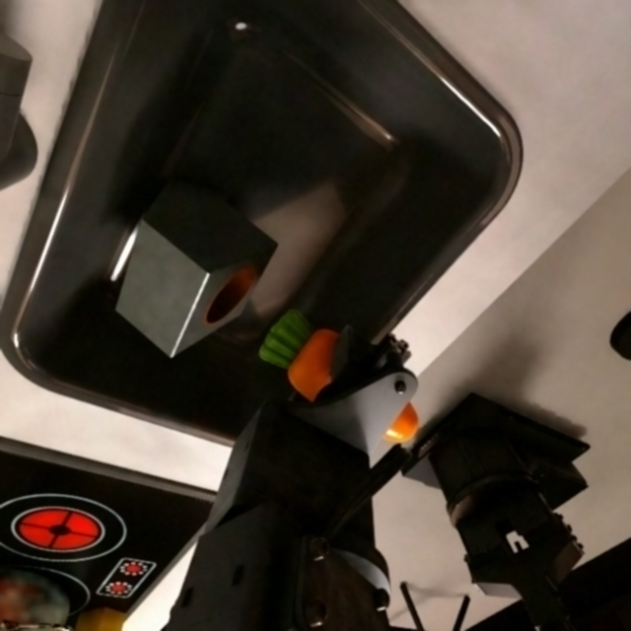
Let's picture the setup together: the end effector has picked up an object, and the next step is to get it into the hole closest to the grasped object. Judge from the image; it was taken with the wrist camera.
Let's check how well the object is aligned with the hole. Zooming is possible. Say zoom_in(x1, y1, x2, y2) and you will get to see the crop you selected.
zoom_in(130, 190, 480, 540)
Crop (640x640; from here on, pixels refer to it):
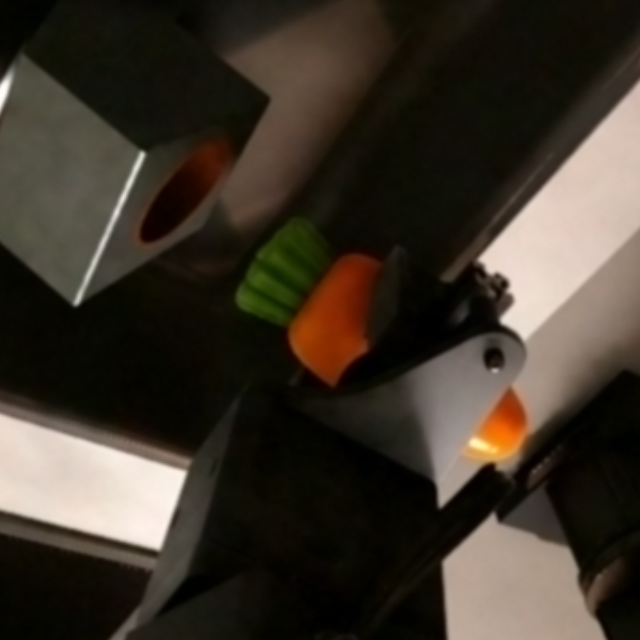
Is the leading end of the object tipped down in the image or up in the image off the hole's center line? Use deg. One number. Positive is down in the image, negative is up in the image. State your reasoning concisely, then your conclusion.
Leading end at (258,251)
50 mm back along its center line: (399,354)
If it were straight, that would be at (394,362)
The difference has a component of 9.7 px up in the image
At about 3.54 px/mm, that's 9.7 / 3.54 = 2.7 mm
Its tail end leans asin(2.7 / 50) = 3° that way, so its leading end points down in the image
Final answer: +3
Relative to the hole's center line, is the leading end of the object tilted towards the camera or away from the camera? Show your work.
If it were straight, the object would be seen about 80° from end-on
It's seen about 83° from end-on
Its tail end leans 83 - 80 = 3° away from the camera, so its leading end points towards the camera
Final answer: Towards
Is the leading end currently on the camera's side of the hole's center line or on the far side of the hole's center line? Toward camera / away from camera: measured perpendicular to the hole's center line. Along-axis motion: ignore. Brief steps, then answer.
Leading end at (258,251), hole at (186,193)
Gap along the axis ≈ 26.2 mm
Pushed straight in, it lands at (190,195)
Its miss has a component of 5.0 px away from the camera
Scale that way ≈ 1.05 px/mm
Offset = 5.0 / 1.05 = 4.8 mm
Final answer: Far side
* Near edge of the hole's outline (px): (169,179)
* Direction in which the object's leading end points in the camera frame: [-0.81, -0.59, 0.05]
